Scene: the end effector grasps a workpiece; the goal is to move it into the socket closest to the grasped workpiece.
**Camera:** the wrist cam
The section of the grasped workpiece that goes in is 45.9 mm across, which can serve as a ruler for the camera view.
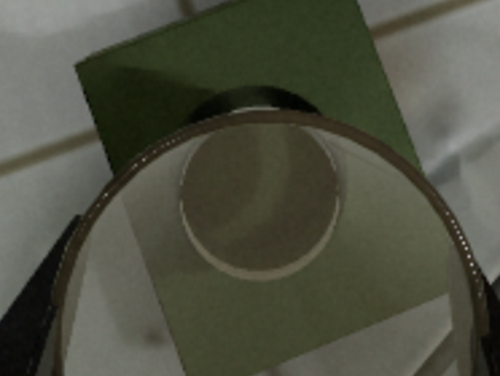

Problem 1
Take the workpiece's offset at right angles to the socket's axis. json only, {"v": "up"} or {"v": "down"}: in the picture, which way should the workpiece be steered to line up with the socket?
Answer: {"v": "up"}
